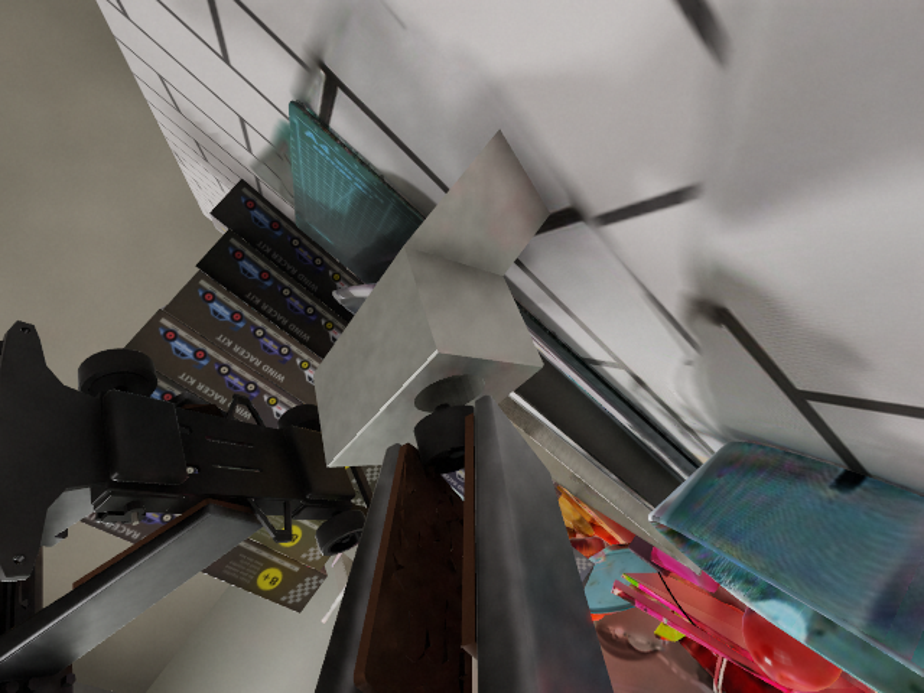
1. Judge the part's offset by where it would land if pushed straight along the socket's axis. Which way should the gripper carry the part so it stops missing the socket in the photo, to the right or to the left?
It should carry it to the right.
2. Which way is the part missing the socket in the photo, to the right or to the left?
It's missing it to the left.
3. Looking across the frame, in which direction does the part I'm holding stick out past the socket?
To the left.
